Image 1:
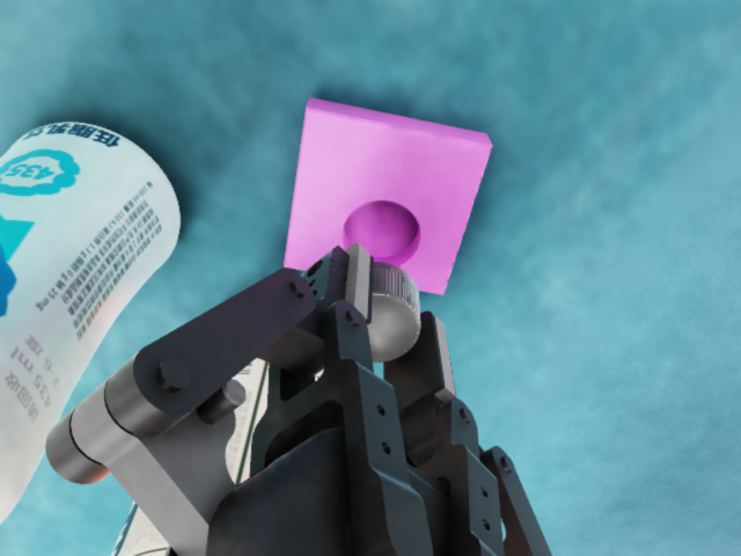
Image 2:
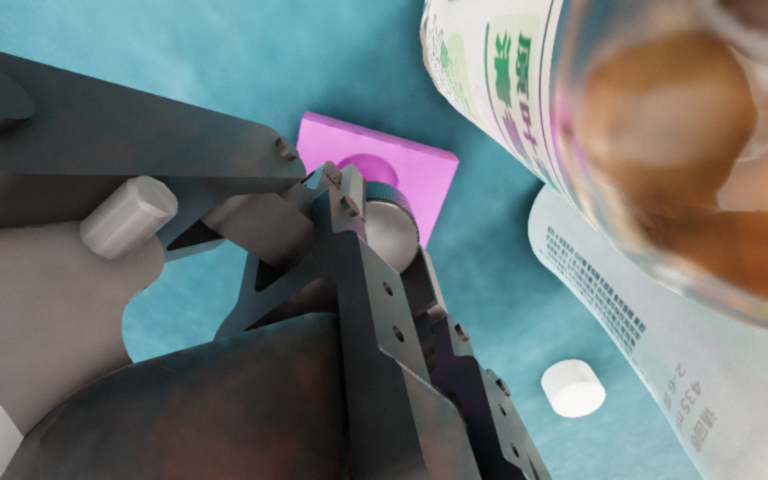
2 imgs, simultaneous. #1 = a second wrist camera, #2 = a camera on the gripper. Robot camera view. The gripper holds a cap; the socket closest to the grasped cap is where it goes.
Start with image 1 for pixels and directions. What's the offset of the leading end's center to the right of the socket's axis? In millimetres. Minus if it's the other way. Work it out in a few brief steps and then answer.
Leading end at (375, 297), socket at (381, 236)
Gap along the axis ≈ 39.3 mm
Pushed straight in, it lands at (375, 242)
Its miss has a component of 6.3 px to the left
Scale that way ≈ 2.51 px/mm
Offset = 6.3 / 2.51 = 2.5 mm
Answer: -2.5
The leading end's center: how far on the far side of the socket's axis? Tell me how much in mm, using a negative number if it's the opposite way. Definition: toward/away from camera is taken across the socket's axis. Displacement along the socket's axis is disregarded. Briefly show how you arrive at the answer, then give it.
Image 1: leading end at (375, 297), socket at (381, 236)
Image 2: leading end at (371, 221), socket at (364, 187)
Let g be the gap along the axis, d the offset away from image 1's camera, and s the offset to the right in image 1
s ≈ -2.5 mm
In image 1 it looks 20.9 mm out along the axis: 0.47 g + 0.88 d + 0.01 s = 20.9
In image 2 it looks 11.6 mm out along the axis: 0.36 g - 0.93 d - 0.03 s = 11.6
Solving: g = 39.3 mm, d = 2.8 mm
Answer: 2.8
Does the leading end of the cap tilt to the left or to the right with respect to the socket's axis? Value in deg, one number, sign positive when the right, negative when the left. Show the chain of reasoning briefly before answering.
Leading end at (375, 297)
10 mm back along its center line: (374, 316)
If it were straight, that would be at (375, 315)
The difference has a component of 0.8 px to the left
At about 3.06 px/mm, that's 0.8 / 3.06 = 0.3 mm
Its tail end leans asin(0.3 / 10) = 2° that way, so its leading end points to the right
Answer: 2
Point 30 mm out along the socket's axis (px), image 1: (382, 276)
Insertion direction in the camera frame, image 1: [0.01, -0.53, 0.85]
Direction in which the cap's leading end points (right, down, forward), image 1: [0.03, -0.57, 0.82]
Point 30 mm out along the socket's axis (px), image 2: (363, 217)
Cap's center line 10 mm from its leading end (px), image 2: (372, 233)
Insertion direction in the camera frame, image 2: [-0.04, -0.48, 0.88]
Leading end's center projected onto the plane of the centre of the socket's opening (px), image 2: (370, 182)
